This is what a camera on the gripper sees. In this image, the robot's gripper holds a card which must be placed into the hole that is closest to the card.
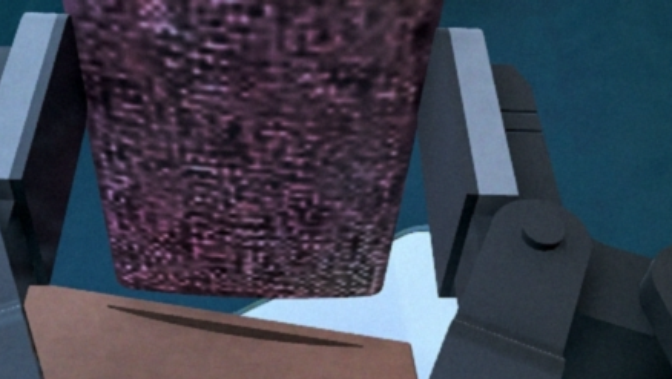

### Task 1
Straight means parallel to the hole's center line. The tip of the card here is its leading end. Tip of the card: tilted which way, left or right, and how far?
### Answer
8° to the right
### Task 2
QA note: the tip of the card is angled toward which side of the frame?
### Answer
Right
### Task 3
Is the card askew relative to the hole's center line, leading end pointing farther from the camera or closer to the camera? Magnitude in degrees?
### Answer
20° farther
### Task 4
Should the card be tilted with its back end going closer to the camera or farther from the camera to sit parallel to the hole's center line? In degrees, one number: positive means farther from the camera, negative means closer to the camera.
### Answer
+20
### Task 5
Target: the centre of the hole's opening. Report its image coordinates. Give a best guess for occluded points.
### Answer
[237, 330]
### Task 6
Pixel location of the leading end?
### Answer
[249, 294]
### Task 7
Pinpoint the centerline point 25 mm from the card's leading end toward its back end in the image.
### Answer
[250, 222]
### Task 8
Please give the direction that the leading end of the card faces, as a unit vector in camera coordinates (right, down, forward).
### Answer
[-0.04, 0.62, 0.78]
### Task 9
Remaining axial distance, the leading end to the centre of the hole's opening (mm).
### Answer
10.5 mm
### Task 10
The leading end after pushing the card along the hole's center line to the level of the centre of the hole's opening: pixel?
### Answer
[240, 331]
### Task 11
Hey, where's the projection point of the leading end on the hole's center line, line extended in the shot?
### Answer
[247, 294]
